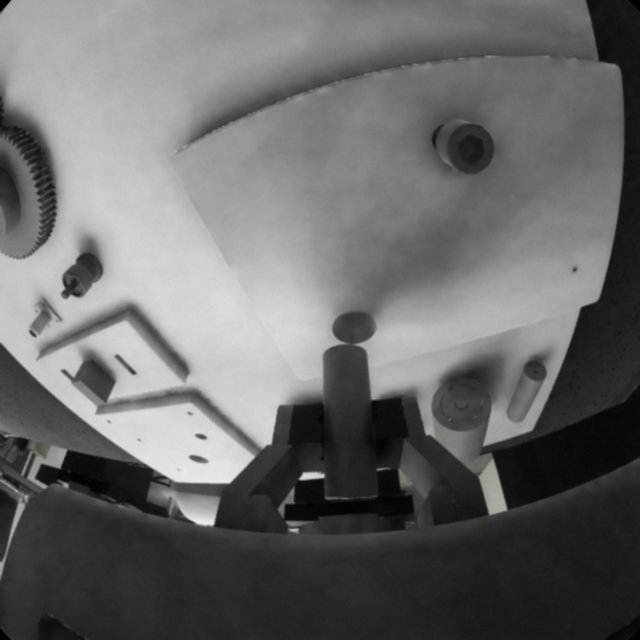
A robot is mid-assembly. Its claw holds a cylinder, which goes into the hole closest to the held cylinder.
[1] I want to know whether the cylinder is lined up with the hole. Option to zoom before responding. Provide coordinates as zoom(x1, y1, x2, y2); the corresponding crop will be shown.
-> zoom(200, 270, 470, 540)
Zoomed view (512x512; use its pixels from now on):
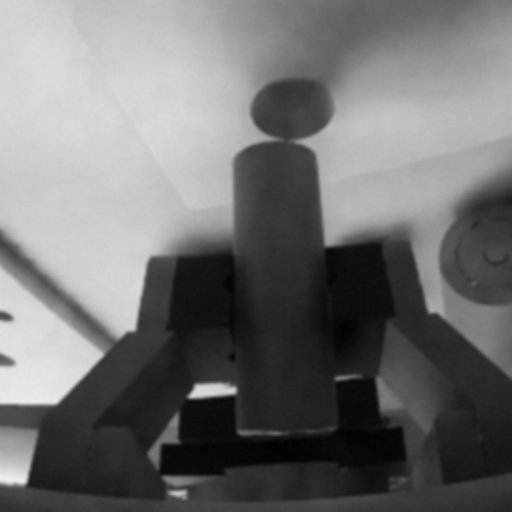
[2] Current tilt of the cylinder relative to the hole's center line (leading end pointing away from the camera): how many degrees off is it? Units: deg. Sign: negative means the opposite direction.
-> -14
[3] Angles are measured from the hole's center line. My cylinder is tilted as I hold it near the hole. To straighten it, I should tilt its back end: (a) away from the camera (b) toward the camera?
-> b
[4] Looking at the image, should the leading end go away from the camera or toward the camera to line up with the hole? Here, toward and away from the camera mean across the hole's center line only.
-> toward
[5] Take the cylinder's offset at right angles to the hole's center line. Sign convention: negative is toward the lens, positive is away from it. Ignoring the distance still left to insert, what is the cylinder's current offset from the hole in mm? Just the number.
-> 1.9
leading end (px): (274, 160)
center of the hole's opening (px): (293, 110)
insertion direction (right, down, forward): [0.00, -0.66, 0.75]
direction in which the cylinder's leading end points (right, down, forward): [-0.01, -0.83, 0.56]
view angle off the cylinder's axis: 62°
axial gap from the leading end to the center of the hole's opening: 11.0 mm
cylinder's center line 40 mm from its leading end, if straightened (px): (286, 361)
